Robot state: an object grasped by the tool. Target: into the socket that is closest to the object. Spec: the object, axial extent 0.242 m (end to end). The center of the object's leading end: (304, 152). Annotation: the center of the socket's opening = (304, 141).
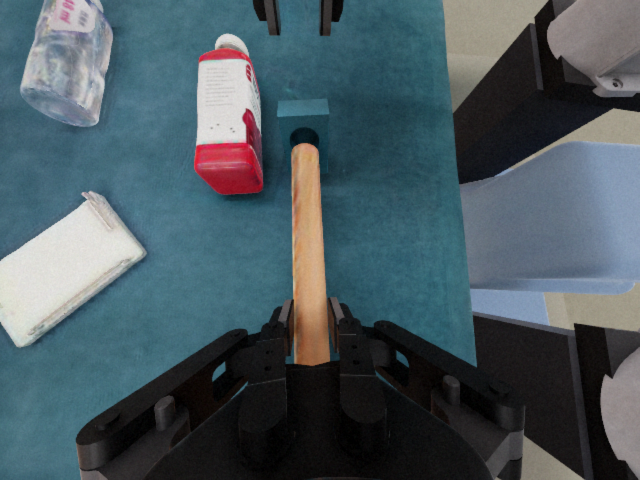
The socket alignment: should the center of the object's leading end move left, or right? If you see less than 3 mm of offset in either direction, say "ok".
ok
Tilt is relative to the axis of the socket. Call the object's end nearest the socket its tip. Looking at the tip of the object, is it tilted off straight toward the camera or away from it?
Toward
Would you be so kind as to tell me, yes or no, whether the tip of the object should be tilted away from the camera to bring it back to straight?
Yes
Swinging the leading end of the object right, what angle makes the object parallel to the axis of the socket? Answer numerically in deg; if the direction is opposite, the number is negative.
0
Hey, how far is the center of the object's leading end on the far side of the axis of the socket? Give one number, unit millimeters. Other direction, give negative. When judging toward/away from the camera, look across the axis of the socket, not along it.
1.7
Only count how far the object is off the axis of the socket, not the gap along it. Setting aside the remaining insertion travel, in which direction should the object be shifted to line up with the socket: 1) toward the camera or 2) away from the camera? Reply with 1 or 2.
1
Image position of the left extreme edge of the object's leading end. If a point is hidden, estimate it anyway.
(291, 152)
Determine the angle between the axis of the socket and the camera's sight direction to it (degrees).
36
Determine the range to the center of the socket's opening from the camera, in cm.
21.9 cm
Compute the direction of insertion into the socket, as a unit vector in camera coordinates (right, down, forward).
[-0.06, -0.89, 0.45]
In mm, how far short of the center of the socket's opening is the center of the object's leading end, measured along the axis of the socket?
13.4 mm
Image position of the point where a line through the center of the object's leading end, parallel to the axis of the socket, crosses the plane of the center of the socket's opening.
(304, 143)
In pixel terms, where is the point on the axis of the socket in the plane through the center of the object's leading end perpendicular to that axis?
(304, 150)
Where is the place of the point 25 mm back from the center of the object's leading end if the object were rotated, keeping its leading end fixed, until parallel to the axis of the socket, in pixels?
(305, 171)
